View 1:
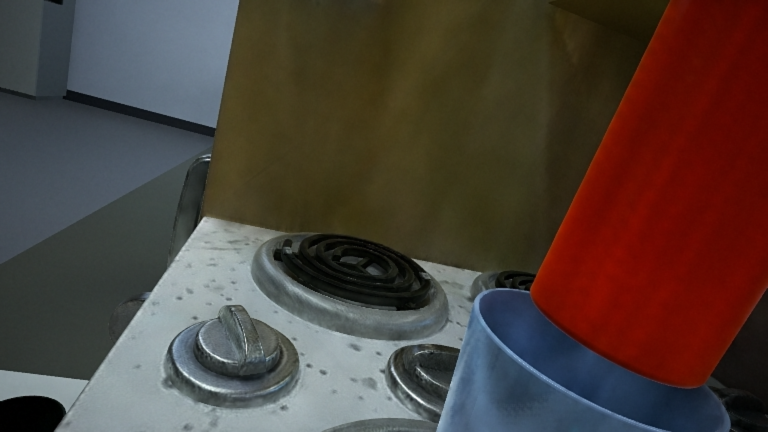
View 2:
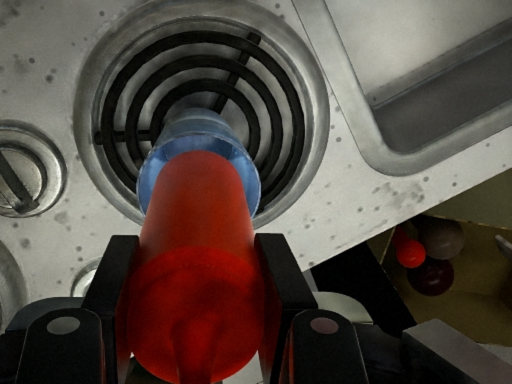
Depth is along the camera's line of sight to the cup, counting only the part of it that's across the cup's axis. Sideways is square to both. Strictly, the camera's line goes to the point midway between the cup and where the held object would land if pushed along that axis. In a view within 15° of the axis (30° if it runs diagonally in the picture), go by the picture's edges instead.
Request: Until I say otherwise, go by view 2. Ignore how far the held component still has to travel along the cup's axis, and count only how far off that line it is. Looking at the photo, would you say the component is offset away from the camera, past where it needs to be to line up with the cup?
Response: No
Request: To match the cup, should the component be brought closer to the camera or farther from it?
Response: Farther
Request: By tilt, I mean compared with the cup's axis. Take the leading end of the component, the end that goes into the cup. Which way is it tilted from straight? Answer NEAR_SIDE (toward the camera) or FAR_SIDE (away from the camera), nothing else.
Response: FAR_SIDE
